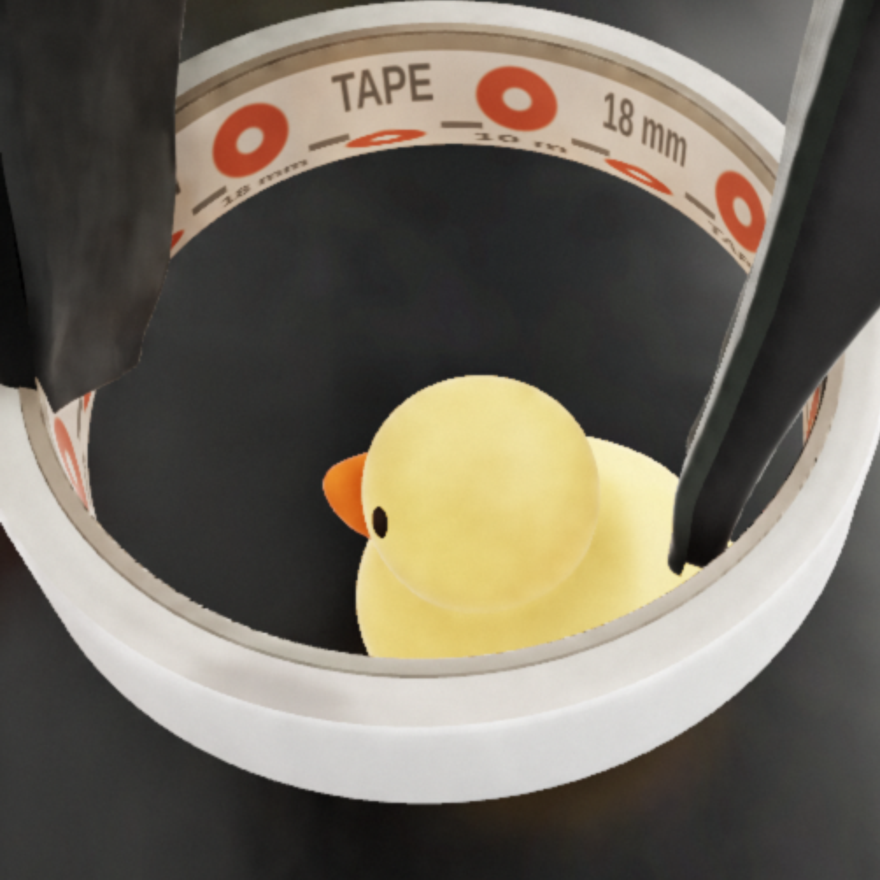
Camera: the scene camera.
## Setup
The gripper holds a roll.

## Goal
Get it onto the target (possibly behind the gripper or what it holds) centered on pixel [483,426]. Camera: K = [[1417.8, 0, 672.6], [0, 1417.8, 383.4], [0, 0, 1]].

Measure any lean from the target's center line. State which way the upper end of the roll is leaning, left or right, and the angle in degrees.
Left, 2 degrees
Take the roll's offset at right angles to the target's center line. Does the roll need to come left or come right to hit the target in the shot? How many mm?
Right, 3.3 mm
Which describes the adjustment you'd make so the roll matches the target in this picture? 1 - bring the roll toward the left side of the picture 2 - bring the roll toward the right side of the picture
2
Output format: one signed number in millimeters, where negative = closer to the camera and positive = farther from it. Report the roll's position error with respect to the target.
-1.2
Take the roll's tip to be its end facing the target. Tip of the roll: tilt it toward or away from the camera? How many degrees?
Toward, 3°
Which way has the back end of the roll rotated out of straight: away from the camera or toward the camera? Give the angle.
Toward the camera, 3°
